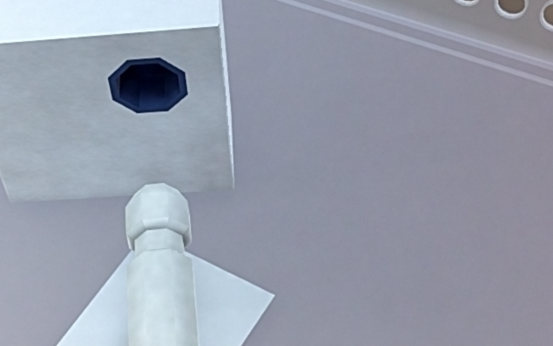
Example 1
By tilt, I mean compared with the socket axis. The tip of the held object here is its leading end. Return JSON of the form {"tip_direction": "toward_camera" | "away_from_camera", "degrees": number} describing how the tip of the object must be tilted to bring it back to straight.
{"tip_direction": "toward_camera", "degrees": 2}

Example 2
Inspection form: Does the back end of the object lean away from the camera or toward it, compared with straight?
The back end leans 2° toward the camera.

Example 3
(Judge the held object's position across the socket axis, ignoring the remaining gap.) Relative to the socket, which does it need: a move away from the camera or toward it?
away

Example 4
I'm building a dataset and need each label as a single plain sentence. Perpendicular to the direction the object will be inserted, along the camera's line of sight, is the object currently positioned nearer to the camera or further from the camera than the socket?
It is positioned nearer to the camera.

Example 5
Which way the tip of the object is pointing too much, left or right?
It points too much to the left.

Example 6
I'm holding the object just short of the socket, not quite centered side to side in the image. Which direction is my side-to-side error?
Rightward.
